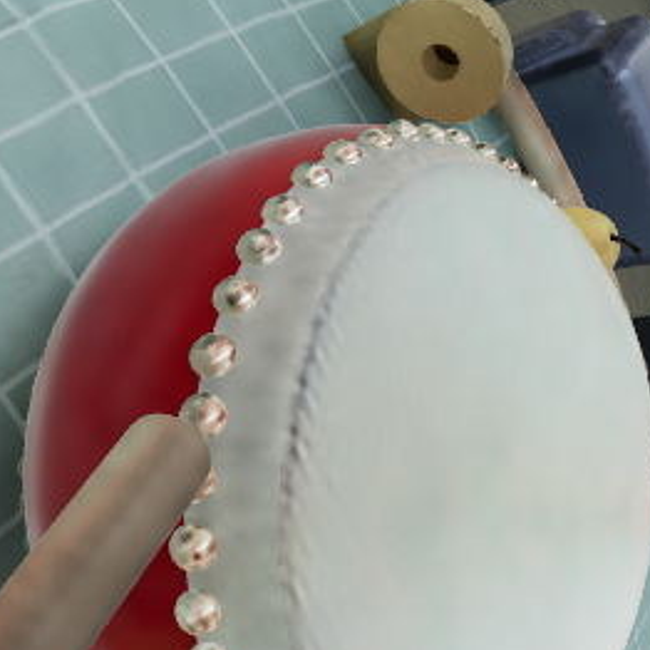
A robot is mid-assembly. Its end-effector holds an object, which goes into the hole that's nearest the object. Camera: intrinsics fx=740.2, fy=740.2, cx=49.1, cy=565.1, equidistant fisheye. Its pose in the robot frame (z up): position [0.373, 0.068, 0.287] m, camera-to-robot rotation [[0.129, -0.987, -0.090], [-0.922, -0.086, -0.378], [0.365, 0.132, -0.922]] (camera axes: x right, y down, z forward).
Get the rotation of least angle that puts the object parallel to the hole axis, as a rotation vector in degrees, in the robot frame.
[2, 3, -1]

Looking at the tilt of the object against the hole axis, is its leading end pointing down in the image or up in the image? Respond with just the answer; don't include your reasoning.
Up

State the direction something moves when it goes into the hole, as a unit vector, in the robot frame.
[0.75, -0.60, -0.27]

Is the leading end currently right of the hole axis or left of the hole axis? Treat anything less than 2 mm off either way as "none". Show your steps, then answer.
Leading end at [180, 437], hole at [440, 62]
Gap along the axis ≈ 267.9 mm
Pushed straight in, it lands at [448, 58]
Its miss has a component of 7.2 px right
Scale that way ≈ 2.31 px/mm
Offset = 7.2 / 2.31 = 3.1 mm
=> Right

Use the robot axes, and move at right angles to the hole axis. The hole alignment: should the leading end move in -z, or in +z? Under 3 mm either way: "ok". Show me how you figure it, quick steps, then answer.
Move right ≈ -3.1 mm, along [-0.34, -0.71, 0.62]
Move down in the image ≈ 3.5 mm, along [-0.56, -0.37, -0.74]
z: -3.1 × 0.62 + 3.5 × -0.74 = -4.5 mm
=> -z

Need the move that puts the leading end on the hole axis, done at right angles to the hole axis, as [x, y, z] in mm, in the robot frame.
[-0.9, 0.9, -4.5]

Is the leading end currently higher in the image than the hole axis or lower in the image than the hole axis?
Higher

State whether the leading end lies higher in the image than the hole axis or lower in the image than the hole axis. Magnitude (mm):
Higher, 3.5 mm

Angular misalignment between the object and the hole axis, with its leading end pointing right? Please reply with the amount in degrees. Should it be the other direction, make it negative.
1
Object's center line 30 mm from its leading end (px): [80, 571]
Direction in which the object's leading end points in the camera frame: [0.57, -0.74, 0.36]
